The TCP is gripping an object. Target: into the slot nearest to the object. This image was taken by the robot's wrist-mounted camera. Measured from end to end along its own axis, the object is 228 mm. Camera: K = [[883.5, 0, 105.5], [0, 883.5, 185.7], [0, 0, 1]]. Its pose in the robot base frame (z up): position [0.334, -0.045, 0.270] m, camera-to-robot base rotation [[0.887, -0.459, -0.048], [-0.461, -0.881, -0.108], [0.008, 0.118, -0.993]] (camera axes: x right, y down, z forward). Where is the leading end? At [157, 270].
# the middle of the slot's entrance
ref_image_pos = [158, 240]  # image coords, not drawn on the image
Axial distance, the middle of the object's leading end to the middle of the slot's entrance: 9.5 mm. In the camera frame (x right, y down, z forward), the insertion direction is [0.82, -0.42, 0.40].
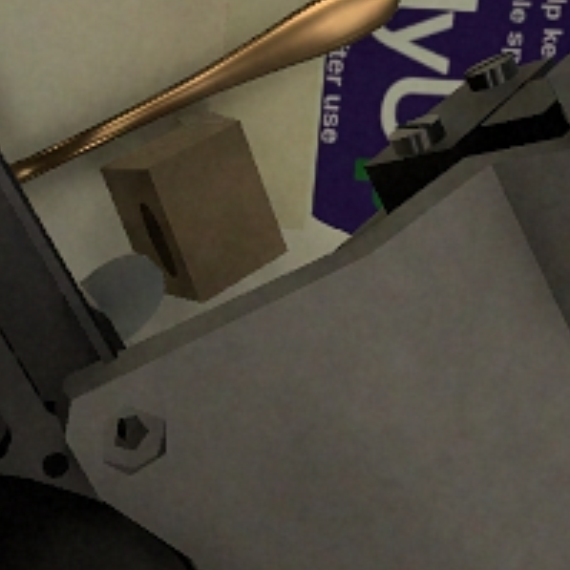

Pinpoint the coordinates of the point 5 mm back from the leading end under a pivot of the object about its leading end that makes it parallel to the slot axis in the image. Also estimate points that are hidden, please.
[139, 281]

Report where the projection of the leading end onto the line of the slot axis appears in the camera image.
[126, 258]

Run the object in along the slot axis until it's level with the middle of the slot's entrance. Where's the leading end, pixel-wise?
[190, 251]

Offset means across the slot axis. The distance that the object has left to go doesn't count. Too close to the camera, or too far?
Too close.

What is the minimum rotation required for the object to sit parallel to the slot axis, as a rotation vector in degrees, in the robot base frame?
[-2, -4, -4]

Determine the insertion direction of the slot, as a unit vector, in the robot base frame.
[0.90, -0.05, -0.44]

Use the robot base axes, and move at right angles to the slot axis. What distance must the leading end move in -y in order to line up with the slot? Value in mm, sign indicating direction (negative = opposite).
-3.3

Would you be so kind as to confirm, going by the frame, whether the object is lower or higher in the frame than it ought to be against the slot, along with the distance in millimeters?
Lower, 5.9 mm

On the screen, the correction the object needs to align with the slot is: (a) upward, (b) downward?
(a) upward

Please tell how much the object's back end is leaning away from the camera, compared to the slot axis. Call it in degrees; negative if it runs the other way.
-3

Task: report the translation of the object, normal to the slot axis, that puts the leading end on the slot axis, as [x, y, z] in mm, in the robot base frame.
[-5.6, 3.3, -11.9]

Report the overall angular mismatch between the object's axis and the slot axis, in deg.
6°
